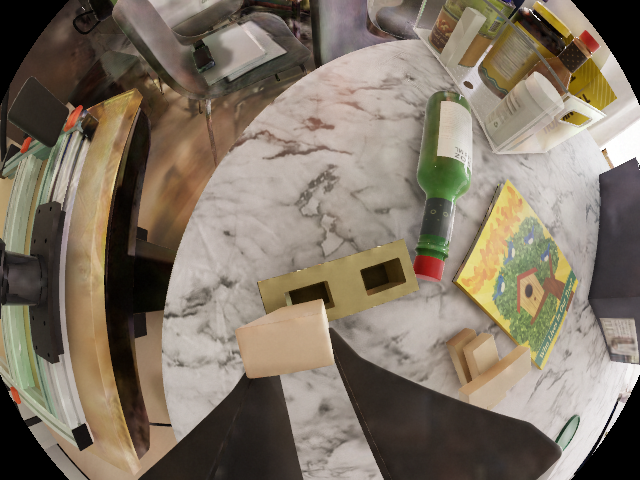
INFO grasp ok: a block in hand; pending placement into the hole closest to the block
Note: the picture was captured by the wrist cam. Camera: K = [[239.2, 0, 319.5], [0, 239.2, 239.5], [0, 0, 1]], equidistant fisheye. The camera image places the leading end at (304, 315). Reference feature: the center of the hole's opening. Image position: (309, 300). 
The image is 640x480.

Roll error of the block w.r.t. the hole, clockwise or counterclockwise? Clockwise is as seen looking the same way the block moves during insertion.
Clockwise
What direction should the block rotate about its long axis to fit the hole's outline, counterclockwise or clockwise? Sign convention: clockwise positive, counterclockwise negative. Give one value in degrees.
-3
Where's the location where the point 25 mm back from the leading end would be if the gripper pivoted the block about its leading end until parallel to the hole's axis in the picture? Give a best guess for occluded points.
(303, 323)
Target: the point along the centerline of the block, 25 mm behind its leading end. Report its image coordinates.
(300, 322)
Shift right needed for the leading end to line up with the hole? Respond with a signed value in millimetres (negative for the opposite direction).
+3
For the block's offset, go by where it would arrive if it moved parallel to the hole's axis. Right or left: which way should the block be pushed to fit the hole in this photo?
It should be pushed to the right.
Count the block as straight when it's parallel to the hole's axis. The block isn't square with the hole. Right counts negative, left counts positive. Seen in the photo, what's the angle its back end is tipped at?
3°
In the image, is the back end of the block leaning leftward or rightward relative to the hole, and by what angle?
Leftward, 3°
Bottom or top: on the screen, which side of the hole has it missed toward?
bottom
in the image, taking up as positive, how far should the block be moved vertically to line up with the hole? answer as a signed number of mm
+9 mm
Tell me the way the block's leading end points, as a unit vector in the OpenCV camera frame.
[0.01, 0.19, 0.98]
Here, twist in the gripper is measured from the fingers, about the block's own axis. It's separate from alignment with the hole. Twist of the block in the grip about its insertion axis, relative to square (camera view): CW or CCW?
CW
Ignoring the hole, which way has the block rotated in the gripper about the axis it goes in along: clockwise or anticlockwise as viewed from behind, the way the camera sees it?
clockwise
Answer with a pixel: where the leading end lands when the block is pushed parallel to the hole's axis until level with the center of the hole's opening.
(304, 315)
